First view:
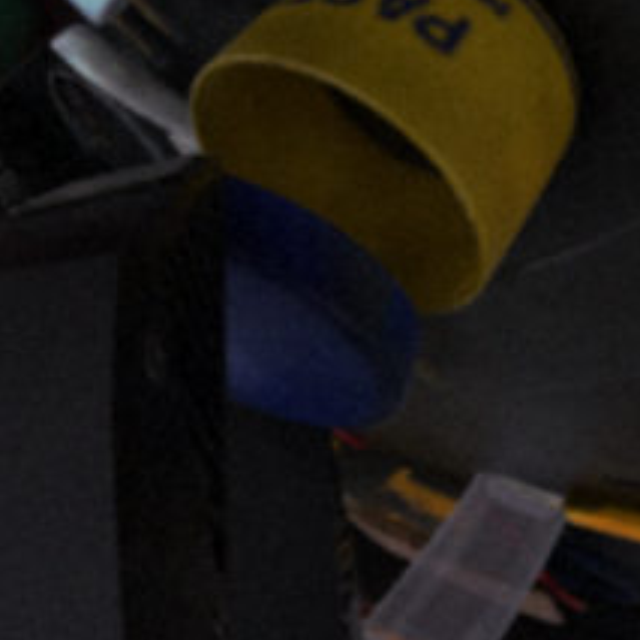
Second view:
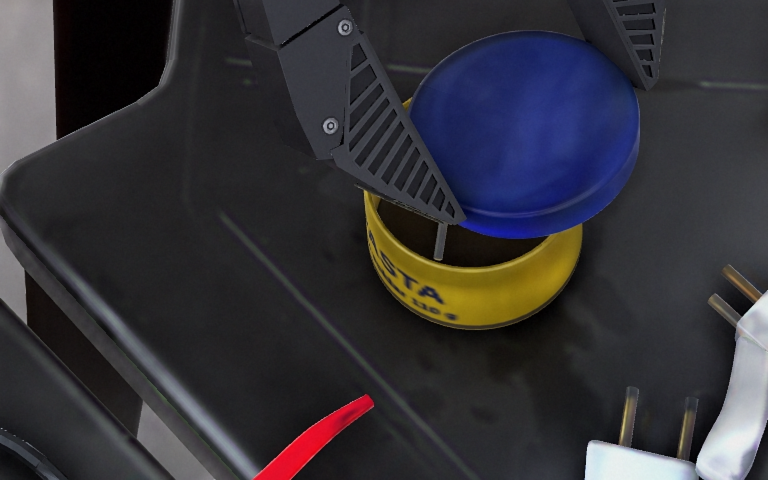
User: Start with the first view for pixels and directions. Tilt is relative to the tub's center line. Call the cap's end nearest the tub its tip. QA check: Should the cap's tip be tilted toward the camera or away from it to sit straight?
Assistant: The tip should be tilted 7.1° toward the camera.

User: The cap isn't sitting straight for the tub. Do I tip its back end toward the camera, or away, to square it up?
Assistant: Away

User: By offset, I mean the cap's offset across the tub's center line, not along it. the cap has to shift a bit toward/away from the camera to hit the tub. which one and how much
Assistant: toward, 16.5 mm

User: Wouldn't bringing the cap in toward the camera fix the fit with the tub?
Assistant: Yes

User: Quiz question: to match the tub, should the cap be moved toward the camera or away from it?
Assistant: Toward it

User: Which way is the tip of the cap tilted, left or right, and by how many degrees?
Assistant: Left, 8.6 degrees

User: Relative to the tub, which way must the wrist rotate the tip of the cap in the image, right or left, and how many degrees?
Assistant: Right, 8.6 degrees

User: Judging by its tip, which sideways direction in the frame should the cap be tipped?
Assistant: Right
